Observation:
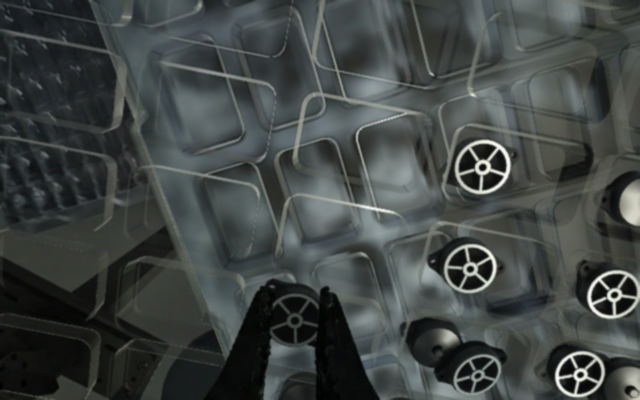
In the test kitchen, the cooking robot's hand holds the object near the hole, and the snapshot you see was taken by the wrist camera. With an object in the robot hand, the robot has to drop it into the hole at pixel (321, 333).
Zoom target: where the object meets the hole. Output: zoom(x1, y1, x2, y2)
zoom(90, 40, 450, 400)
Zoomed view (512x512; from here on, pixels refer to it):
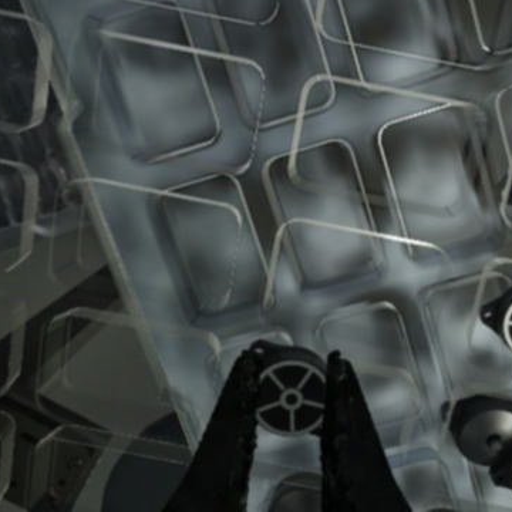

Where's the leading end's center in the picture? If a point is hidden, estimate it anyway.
x=290, y=386

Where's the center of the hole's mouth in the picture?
x=329, y=417

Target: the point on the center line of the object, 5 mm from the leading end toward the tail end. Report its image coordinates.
x=291, y=395

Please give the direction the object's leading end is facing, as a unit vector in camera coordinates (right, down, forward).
[-0.08, -0.18, 0.98]

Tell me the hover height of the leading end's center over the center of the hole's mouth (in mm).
8.7 mm

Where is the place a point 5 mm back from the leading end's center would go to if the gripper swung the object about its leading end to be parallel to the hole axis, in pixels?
x=288, y=396

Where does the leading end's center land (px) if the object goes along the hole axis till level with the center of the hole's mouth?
x=293, y=369

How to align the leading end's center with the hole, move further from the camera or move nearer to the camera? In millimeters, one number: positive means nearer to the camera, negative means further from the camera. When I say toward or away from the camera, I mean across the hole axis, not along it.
-11.5

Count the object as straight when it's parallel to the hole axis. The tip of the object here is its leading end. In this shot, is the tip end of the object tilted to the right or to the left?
It's tilted to the left.

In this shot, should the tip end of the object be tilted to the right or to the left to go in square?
It should be tilted to the right.

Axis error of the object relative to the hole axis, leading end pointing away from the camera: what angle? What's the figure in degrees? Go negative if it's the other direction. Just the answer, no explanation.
2

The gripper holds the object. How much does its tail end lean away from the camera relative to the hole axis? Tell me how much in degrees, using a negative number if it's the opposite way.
-2
